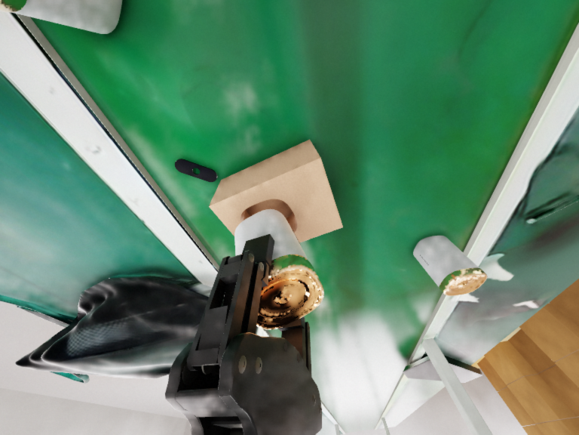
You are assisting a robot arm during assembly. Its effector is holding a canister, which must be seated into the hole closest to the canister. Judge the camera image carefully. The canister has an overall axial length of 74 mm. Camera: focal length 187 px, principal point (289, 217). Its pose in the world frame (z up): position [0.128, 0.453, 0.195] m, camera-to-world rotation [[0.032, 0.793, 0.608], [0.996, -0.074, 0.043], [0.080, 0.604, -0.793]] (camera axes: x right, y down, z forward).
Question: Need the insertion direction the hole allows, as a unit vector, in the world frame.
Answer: [0.00, 0.00, -1.00]

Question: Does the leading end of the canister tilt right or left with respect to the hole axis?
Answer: left

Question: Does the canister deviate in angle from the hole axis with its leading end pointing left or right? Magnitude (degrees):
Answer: left, 11 degrees

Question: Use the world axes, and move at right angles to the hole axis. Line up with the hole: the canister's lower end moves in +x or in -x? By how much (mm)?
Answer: -x, 1 mm

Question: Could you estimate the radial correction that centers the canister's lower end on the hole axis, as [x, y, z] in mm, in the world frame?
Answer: [-0.7, 4.8, 0.0]

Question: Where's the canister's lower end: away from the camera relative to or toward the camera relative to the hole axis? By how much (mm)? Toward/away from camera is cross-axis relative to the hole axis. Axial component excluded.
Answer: away, 1 mm

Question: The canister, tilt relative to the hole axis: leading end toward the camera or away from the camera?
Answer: away

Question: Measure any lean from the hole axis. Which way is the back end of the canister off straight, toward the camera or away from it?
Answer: Toward the camera, by 9°.

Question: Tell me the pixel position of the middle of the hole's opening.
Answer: (269, 223)

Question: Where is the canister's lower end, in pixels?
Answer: (264, 234)

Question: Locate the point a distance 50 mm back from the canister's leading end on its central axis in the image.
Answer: (276, 272)

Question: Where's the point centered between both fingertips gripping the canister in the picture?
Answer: (277, 269)

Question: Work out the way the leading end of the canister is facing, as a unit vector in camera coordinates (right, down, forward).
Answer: [-0.27, -0.47, 0.84]

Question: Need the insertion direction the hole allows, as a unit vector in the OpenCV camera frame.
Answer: [-0.08, -0.60, 0.79]

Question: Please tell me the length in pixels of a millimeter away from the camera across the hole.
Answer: 0.8

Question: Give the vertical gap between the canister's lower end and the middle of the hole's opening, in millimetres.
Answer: 15 mm

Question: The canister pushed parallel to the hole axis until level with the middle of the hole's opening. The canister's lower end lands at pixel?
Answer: (265, 224)

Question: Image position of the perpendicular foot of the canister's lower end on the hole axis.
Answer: (269, 233)

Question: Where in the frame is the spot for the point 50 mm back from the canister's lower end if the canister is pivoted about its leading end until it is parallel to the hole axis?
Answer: (262, 280)
